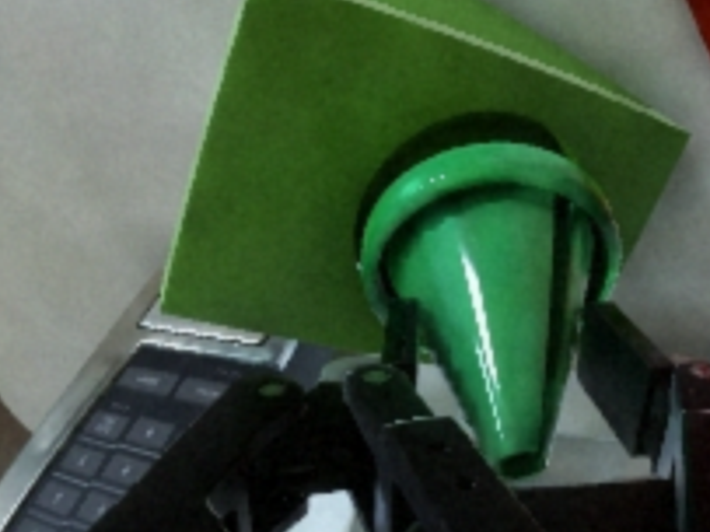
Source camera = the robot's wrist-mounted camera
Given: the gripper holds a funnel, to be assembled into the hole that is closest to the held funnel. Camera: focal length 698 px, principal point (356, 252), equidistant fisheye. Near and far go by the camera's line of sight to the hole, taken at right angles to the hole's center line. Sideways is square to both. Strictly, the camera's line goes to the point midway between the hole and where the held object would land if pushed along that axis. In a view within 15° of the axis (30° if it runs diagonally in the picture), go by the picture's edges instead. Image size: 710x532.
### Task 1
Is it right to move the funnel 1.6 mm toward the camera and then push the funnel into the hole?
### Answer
No. Swing the funnel's tail end 16° right, pivoting on its leading end. Then make that move, and push it straight in.
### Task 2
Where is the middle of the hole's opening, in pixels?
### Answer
(476, 229)
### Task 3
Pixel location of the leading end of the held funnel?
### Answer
(489, 251)
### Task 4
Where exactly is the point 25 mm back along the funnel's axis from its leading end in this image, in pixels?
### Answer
(499, 316)
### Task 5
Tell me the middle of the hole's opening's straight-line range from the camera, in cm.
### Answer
20.0 cm
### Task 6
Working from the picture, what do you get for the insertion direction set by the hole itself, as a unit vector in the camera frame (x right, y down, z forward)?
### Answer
[-0.17, -0.49, 0.86]
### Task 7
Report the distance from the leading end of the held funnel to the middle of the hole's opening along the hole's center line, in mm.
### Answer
10.4
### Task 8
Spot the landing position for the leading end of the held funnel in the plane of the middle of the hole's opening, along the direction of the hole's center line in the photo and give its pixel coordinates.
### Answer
(477, 233)
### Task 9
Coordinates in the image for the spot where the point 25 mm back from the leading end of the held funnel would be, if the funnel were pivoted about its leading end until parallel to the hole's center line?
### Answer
(522, 300)
